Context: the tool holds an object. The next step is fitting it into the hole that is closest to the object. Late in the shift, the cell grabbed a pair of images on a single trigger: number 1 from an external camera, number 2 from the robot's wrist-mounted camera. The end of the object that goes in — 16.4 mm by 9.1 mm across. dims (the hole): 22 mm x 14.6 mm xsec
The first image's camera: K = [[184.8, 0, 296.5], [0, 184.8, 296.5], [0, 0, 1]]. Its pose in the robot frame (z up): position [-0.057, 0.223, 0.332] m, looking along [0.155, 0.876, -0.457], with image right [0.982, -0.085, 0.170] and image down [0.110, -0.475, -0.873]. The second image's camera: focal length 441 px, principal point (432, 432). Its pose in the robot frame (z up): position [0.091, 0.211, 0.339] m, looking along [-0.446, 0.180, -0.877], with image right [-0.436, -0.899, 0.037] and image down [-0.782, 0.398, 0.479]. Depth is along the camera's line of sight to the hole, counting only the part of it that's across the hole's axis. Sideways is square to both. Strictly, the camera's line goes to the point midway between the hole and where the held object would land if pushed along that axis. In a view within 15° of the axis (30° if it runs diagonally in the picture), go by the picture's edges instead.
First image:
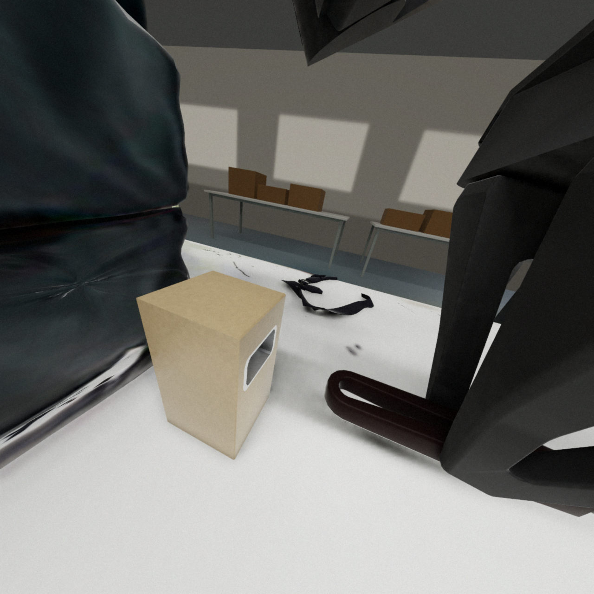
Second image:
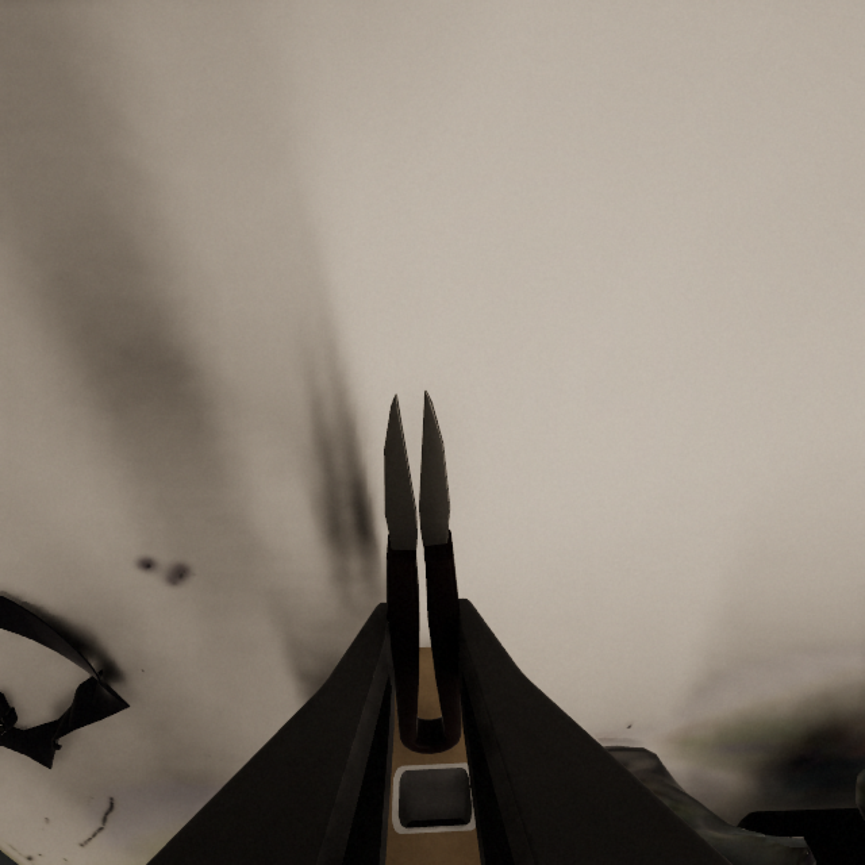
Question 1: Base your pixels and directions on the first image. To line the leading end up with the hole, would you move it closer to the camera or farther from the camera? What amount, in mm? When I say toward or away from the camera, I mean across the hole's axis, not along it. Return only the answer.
1.7 mm closer
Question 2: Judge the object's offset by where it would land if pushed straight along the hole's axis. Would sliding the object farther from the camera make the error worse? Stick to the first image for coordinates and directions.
Yes
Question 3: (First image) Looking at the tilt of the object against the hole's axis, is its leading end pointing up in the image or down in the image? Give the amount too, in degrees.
1° down
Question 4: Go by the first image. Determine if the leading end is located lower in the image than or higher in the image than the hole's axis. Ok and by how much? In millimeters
1.0 mm lower
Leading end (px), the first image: (325, 384)
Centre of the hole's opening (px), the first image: (261, 355)
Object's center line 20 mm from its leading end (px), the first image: (379, 406)
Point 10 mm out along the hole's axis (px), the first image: (284, 364)
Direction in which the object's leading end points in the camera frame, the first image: [-0.93, -0.28, 0.22]
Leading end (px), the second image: (431, 740)
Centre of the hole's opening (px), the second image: (434, 796)
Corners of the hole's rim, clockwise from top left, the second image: (399, 770), (468, 767), (473, 824), (398, 828)
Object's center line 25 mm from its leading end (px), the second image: (428, 688)
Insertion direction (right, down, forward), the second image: [0.02, 0.88, 0.48]
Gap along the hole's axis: 27.7 mm
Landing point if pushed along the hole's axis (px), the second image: (433, 788)
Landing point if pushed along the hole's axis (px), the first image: (261, 358)
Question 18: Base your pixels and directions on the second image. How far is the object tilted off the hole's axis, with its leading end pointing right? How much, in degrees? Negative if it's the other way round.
0
